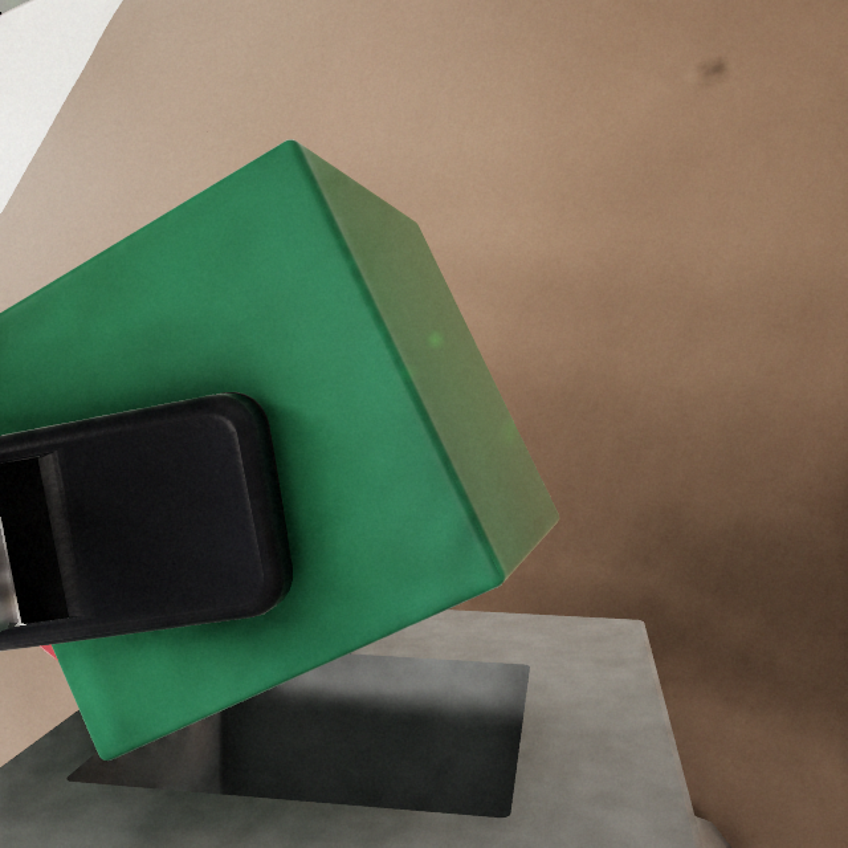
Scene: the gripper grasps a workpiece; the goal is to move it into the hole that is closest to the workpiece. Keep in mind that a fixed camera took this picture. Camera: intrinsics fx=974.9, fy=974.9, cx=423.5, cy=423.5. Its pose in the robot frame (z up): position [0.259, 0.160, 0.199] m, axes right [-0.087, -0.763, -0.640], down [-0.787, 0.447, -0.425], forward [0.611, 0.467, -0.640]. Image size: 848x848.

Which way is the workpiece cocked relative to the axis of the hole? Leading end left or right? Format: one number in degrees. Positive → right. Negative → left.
25
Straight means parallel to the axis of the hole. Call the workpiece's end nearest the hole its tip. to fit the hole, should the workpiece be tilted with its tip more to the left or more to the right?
left
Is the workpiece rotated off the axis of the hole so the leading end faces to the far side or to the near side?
near side
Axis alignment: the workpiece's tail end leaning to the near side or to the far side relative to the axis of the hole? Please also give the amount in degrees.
12° to the far side
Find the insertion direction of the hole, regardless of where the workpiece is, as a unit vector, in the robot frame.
[-0.73, 0.49, -0.47]
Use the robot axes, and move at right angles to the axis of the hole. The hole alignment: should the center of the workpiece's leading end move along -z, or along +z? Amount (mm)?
2.9 mm -z
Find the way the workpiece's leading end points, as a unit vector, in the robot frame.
[-0.80, 0.04, -0.60]
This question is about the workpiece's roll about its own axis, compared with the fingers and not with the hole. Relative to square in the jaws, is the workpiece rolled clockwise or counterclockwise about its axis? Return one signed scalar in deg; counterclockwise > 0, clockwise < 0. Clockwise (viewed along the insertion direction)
0
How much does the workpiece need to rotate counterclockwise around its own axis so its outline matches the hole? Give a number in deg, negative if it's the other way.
5
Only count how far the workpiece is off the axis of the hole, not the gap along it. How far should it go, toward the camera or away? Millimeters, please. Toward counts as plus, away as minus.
-10.2 mm
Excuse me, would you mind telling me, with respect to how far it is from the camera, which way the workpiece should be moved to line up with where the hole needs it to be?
Farther from the camera
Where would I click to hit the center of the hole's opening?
[334, 713]
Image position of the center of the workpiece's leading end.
[365, 625]
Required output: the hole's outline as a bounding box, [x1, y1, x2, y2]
[62, 645, 530, 818]
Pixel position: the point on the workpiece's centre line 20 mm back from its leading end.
[297, 478]
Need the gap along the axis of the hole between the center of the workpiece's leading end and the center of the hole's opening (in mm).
15.0
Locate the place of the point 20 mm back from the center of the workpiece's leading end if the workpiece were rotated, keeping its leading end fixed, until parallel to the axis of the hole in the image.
[366, 463]
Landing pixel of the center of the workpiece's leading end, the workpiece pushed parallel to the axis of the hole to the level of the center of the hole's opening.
[364, 743]
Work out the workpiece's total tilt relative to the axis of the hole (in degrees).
28
